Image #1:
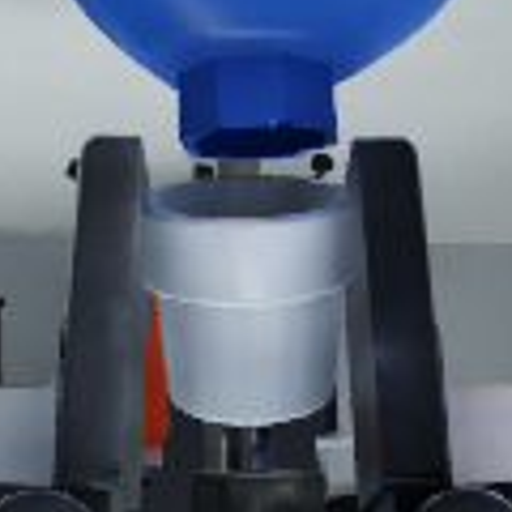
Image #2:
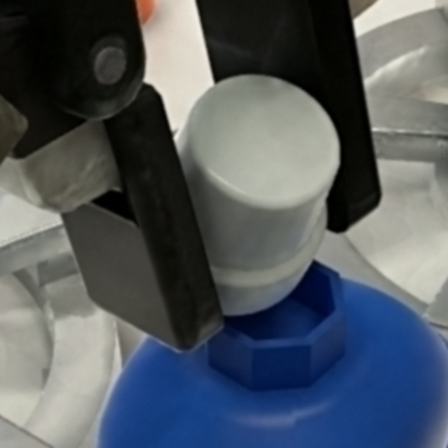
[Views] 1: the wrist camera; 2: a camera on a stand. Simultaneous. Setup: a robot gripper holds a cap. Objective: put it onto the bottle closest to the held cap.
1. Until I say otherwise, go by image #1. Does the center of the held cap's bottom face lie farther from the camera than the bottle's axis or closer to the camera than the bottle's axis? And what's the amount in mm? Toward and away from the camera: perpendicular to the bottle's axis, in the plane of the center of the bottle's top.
closer, 8 mm

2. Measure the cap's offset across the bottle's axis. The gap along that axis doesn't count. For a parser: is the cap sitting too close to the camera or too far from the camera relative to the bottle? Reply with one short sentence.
It is too close to the camera.

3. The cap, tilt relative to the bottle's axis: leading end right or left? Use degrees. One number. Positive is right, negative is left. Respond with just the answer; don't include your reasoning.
+1

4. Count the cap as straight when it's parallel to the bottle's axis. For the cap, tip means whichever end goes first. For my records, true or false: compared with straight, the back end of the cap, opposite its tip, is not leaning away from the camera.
False

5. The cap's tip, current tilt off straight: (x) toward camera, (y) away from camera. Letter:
x
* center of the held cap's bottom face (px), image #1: [246, 195]
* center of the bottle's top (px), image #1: [259, 143]
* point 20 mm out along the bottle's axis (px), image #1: [268, 311]
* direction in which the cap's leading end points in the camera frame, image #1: [-0.03, -0.99, -0.11]
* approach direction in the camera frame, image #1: [-0.05, -0.96, 0.28]
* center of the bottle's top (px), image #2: [273, 297]
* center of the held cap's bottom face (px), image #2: [217, 232]
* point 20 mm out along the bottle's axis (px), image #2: [273, 183]
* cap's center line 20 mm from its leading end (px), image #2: [258, 152]
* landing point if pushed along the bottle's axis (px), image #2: [218, 275]
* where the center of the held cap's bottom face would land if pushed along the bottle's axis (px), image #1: [242, 127]

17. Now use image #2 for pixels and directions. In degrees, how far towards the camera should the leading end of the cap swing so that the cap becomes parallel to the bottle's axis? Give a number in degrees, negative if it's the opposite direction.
+17
